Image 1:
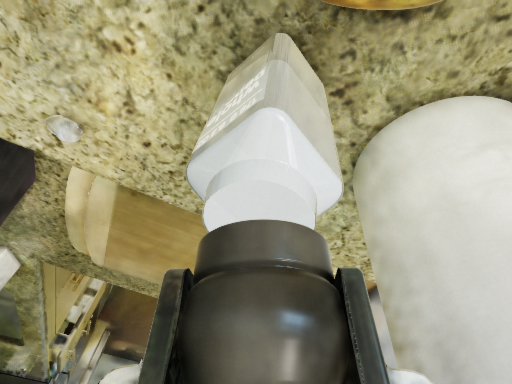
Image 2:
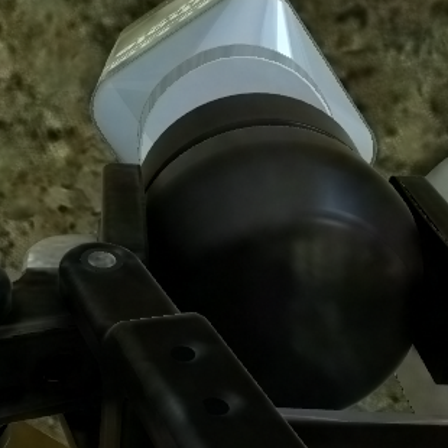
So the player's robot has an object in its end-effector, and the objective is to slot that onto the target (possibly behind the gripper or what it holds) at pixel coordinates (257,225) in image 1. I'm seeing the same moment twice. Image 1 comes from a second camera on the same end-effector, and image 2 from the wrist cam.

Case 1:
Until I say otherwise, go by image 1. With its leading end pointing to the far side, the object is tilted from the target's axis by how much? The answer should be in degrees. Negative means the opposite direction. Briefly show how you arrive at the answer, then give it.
If it were straight, the object would be seen about 53° from end-on
It's seen about 66° from end-on
Its rear end leans 66 - 53 = 13° to the far side, so its leading end points to the near side
Final answer: -13
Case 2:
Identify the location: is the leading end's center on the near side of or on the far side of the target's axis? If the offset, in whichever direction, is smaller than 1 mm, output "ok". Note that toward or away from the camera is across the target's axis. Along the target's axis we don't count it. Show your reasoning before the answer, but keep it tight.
Image 1: leading end at (263, 251), target at (257, 225)
Image 2: leading end at (248, 197), target at (238, 155)
Let g be the gap along the axis, d the offset away from image 1's camera, and s the offset to the right in image 1
s ≈ 2.9 mm
In image 1 it looks 9.3 mm out along the axis: 0.74 g + 0.67 d - 0.01 s = 9.3
In image 2 it looks 8.8 mm out along the axis: 0.27 g + 0.86 d + 0.44 s = 8.8
Solving: g = 6.5 mm, d = 6.7 mm
Final answer: Far side
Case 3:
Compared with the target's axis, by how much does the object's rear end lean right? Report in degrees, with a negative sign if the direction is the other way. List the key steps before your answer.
Leading end at (263, 251)
30 mm back along its center line: (264, 343)
If it were straight, that would be at (255, 336)
The difference has a component of 10.3 px right
At about 3.39 px/mm, that's 10.3 / 3.39 = 3.0 mm
Its rear end leans asin(3.0 / 30) = 6° that way, so its leading end points left
Final answer: 6
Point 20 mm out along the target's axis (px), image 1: (252, 272)
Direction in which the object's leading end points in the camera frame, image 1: [0.00, -0.81, 0.59]
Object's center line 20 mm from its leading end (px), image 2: (264, 252)
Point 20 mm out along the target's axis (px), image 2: (246, 182)
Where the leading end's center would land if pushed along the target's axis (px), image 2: (245, 187)
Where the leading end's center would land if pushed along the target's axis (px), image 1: (264, 237)
